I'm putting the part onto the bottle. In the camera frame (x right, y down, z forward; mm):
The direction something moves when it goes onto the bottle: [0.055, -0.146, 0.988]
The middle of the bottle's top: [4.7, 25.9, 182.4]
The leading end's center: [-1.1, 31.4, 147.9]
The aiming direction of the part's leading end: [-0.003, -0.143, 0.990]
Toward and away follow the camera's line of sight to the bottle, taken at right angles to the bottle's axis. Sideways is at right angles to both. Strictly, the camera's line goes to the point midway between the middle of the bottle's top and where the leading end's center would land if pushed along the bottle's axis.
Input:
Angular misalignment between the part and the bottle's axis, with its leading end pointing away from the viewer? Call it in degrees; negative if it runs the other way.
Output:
1

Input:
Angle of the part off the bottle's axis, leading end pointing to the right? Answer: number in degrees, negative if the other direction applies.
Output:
-3

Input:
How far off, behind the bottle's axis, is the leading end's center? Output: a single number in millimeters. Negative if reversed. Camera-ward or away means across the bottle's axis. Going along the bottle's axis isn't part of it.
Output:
0.9

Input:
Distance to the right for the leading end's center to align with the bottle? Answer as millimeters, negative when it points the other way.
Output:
3.7
